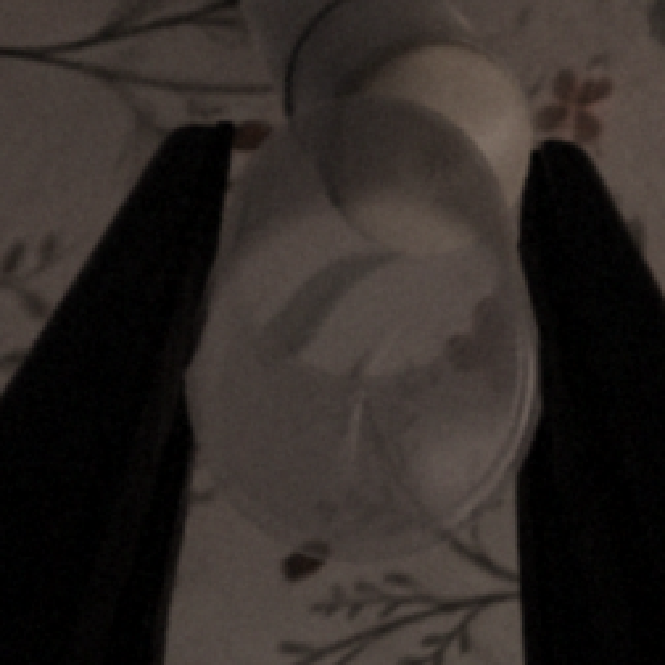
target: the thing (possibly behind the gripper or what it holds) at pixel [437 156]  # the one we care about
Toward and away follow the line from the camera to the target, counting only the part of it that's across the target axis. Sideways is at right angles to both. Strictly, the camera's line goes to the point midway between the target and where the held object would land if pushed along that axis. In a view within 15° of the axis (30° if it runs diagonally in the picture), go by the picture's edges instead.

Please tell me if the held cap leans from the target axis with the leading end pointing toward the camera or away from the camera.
Away

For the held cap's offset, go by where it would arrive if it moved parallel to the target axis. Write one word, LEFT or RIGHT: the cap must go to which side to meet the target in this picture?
RIGHT

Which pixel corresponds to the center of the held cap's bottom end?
(367, 238)

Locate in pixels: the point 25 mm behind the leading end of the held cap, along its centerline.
(364, 382)

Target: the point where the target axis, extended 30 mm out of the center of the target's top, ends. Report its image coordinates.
(540, 299)

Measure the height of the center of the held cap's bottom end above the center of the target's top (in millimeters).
12.5 mm

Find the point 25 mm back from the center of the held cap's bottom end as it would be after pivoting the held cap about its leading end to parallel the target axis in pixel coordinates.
(441, 395)

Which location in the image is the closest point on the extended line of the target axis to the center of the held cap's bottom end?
(473, 206)

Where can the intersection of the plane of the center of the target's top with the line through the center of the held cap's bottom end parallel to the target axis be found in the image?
(341, 184)
